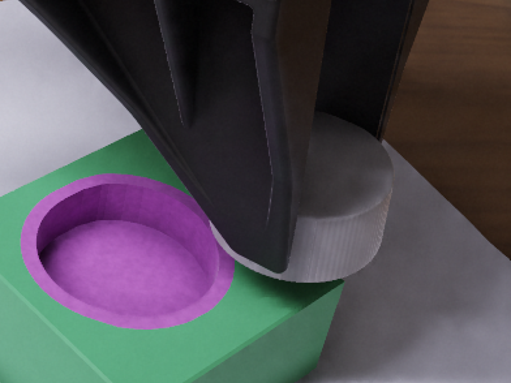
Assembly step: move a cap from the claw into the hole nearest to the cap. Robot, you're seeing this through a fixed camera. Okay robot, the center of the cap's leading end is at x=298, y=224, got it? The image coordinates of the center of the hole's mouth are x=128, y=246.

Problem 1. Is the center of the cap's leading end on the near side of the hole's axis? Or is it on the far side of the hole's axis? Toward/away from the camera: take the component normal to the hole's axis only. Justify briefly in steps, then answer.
Bottom at x=298, y=224, hole at x=128, y=246
Gap along the axis ≈ 9.2 mm
Pushed straight in, it lands at x=289, y=254
Its miss has a component of 31.7 px to the far side
Scale that way ≈ 3.14 px/mm
Offset = 31.7 / 3.14 = 10.1 mm
=> Far side
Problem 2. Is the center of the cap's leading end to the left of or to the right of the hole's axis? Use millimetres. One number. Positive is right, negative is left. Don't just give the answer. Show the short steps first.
Bottom at x=298, y=224, hole at x=128, y=246
Gap along the axis ≈ 9.2 mm
Pushed straight in, it lands at x=289, y=254
Its miss has a component of 158.5 px right
Scale that way ≈ 4.6 px/mm
Offset = 158.5 / 4.6 = 34.5 mm
=> +34.5
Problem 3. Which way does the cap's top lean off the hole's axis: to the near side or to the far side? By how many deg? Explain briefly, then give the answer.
Bottom at x=298, y=224
10 mm back along its center line: x=304, y=188
If it were straight, that would be at x=308, y=189
The difference has a component of 0.3 px to the far side
At about 3.02 px/mm, that's 0.3 / 3.02 = 0.1 mm
Its top leans asin(0.1 / 10) = 1° that way, so its bottom points to the near side
=> Far side, 1 degree
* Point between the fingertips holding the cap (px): x=299, y=213
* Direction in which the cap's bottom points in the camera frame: [-0.03, 0.80, 0.59]
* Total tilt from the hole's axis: 5 degrees
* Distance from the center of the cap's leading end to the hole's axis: 35.9 mm
